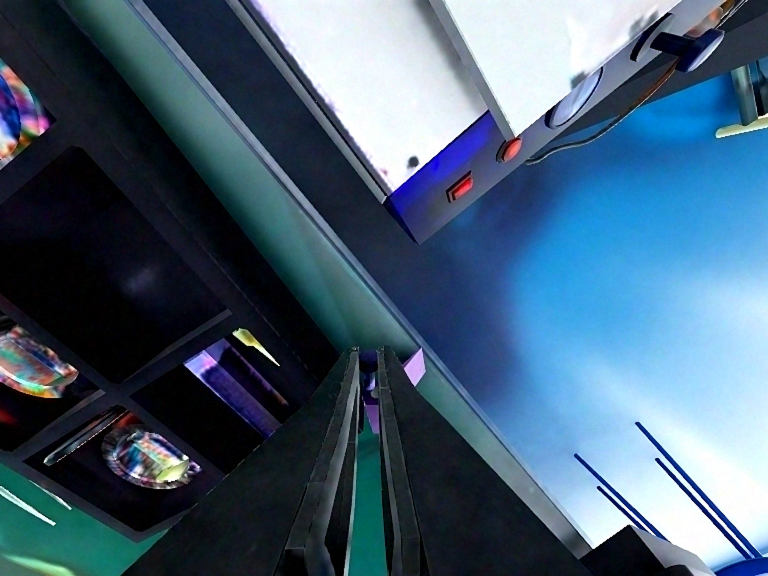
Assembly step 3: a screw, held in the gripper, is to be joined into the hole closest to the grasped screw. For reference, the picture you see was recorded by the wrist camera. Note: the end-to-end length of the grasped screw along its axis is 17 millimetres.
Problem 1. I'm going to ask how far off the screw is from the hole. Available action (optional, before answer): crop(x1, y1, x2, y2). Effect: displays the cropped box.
crop(300, 320, 400, 420)
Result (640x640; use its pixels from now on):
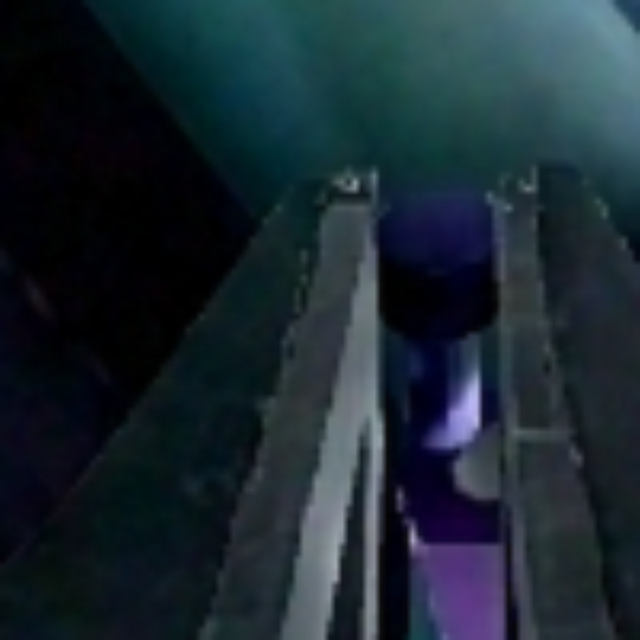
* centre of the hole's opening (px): (499, 461)
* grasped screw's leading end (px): (443, 427)
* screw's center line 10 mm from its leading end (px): (439, 312)
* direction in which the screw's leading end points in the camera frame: [0.00, 0.93, 0.38]
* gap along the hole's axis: 2.2 mm
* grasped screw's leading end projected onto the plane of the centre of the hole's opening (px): (450, 452)

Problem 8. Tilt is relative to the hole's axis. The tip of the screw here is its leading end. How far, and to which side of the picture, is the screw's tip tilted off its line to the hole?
10° to the left

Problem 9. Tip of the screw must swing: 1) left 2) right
2

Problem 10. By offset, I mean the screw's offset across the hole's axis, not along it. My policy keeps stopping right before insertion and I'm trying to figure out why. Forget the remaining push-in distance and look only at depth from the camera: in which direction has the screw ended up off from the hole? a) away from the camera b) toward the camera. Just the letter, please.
a

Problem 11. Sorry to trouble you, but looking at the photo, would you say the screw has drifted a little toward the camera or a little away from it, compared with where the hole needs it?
away

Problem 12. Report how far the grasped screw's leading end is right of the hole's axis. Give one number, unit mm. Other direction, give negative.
-3.1

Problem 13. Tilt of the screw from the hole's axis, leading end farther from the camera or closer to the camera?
farther
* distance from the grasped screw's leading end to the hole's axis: 3.8 mm
